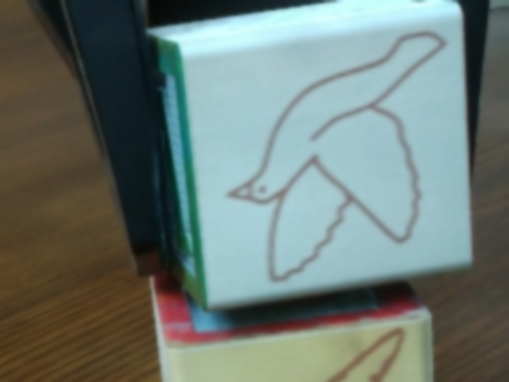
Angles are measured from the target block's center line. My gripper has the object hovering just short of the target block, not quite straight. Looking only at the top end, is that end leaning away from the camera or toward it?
Away from the camera.
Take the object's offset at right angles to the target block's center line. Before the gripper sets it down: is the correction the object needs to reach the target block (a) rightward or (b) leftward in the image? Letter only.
b
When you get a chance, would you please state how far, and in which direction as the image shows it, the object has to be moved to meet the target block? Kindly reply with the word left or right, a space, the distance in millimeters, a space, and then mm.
left 3 mm
